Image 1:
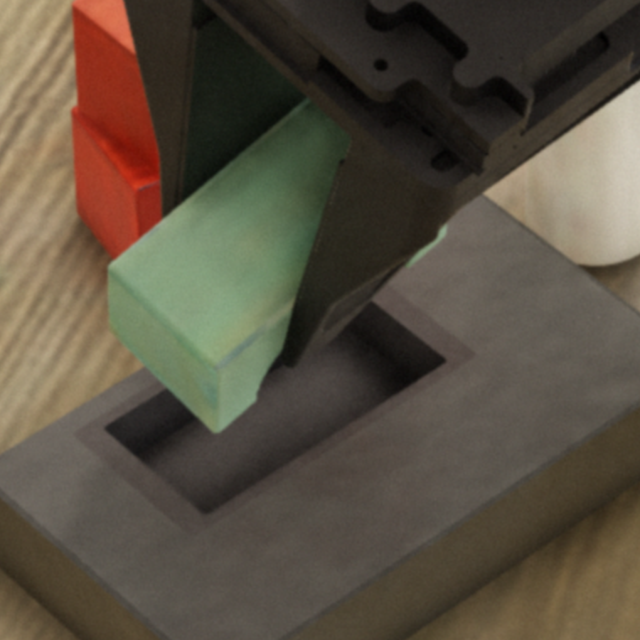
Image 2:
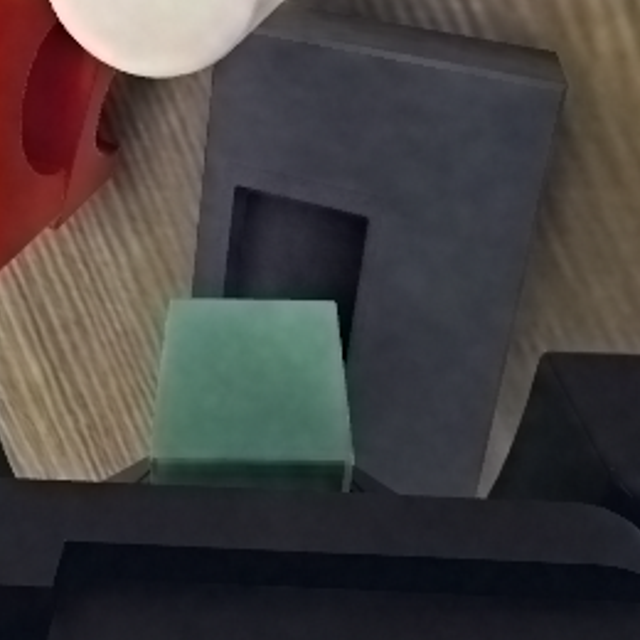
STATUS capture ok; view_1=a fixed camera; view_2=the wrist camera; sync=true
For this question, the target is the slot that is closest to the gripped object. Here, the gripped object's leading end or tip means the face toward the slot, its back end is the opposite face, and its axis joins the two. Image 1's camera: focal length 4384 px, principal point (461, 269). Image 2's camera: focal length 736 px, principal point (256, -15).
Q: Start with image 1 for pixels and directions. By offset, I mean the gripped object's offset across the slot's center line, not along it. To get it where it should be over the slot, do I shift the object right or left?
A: left
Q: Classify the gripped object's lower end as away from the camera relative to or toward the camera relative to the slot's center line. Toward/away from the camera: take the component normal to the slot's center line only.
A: away
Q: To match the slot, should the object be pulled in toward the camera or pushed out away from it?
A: Pulled in
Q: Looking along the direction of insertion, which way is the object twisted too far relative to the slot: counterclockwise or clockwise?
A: counterclockwise
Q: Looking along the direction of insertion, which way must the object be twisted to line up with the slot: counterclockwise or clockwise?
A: clockwise
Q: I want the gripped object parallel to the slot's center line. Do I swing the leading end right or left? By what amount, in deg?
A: right, 1°
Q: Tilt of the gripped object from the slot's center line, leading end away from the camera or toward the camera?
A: away
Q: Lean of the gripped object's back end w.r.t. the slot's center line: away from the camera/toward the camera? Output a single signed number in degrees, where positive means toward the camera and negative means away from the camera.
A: 21
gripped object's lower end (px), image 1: (278, 282)
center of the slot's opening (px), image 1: (276, 394)
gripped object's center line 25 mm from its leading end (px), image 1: (279, 225)
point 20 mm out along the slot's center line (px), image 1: (274, 320)
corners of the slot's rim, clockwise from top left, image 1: (102, 427), (344, 278), (448, 361), (205, 515)
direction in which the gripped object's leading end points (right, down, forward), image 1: [-0.05, 0.42, 0.90]
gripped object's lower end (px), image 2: (249, 405)
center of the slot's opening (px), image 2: (284, 318)
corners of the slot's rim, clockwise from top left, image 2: (234, 184), (369, 217), (332, 446), (210, 407)
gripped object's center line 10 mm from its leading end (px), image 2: (249, 457)
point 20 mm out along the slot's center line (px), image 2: (261, 379)
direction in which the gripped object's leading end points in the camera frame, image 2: [0.00, -0.45, 0.89]
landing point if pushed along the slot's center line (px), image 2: (284, 312)
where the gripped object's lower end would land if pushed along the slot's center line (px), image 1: (281, 389)
